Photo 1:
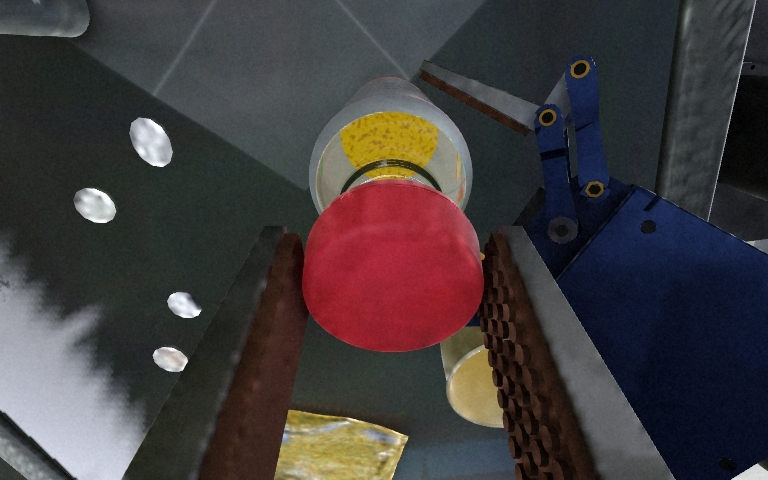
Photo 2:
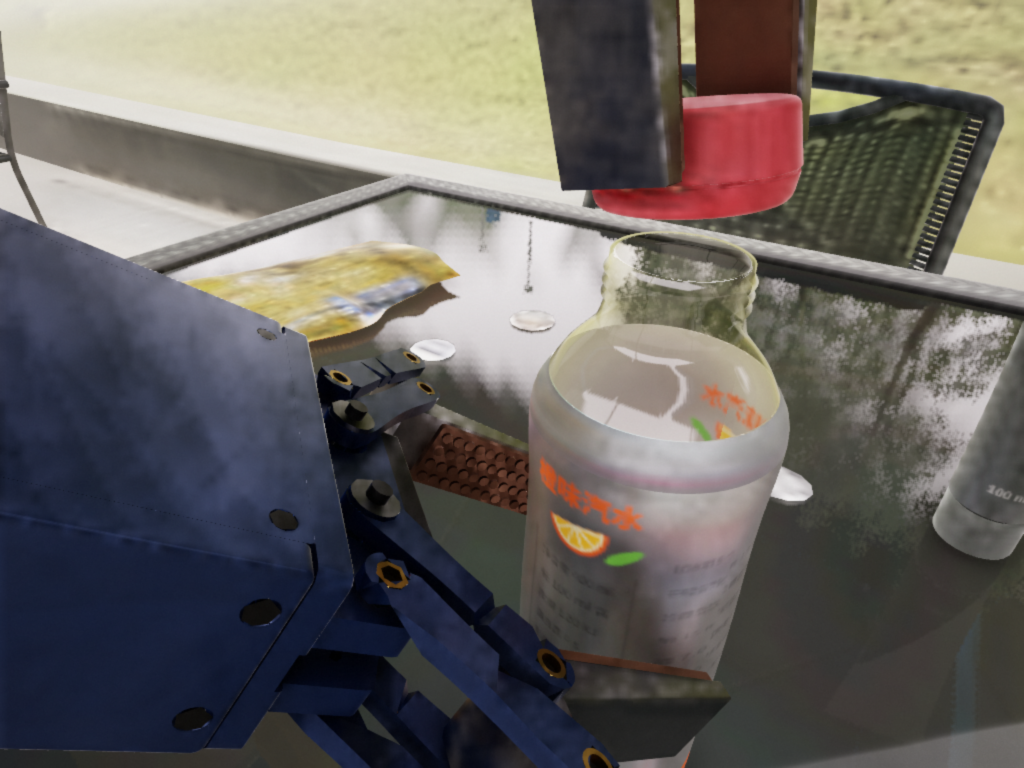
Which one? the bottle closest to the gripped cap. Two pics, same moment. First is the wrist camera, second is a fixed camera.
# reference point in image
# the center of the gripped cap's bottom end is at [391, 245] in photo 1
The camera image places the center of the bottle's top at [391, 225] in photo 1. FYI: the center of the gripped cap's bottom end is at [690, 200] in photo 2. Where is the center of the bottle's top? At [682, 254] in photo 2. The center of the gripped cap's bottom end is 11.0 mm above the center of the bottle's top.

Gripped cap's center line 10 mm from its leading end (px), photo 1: [392, 273]
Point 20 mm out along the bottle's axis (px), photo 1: [392, 264]
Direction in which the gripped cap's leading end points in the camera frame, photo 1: [0.01, -0.59, 0.81]
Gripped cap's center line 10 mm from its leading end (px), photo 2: [692, 147]
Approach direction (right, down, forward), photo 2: [-0.03, 0.85, 0.53]
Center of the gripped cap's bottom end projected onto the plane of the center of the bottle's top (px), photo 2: [680, 254]
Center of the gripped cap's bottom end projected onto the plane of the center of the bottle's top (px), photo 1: [391, 226]
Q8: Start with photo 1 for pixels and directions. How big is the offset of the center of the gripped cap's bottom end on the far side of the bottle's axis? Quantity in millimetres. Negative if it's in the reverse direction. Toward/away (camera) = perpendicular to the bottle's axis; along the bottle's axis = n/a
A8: 0.3
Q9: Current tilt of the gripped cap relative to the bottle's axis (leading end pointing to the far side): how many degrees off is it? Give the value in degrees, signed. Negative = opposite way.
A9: -9
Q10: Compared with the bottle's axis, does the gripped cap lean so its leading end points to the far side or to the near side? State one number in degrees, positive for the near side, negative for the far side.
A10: 9
